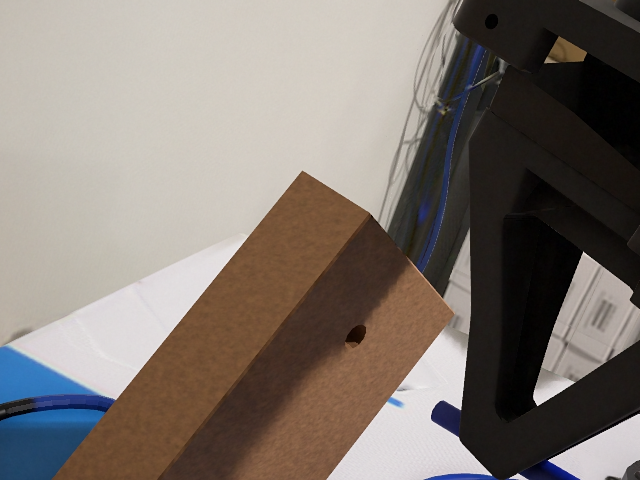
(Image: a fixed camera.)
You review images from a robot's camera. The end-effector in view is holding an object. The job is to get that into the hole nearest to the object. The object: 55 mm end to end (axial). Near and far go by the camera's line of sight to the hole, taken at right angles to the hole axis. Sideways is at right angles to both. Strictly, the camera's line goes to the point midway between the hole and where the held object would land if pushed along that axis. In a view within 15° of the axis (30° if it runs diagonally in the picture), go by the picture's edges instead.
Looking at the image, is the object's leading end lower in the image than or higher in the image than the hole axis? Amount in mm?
Lower, 2 mm

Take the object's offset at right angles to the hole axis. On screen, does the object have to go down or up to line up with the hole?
Up

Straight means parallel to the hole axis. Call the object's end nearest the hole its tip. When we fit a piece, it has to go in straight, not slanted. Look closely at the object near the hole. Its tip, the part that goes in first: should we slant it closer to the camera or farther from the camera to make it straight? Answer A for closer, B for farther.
A

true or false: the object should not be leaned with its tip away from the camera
true

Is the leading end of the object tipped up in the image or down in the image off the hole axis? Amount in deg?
Down, 7°

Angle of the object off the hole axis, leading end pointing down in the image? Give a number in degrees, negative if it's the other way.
+7
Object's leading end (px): x=438, y=411
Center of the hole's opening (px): x=355, y=336
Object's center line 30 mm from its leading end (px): x=540, y=471
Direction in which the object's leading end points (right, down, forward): [-0.68, -0.32, 0.66]
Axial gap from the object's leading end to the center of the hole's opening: 33 mm
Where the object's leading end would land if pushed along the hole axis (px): x=350, y=341
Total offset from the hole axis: 2 mm
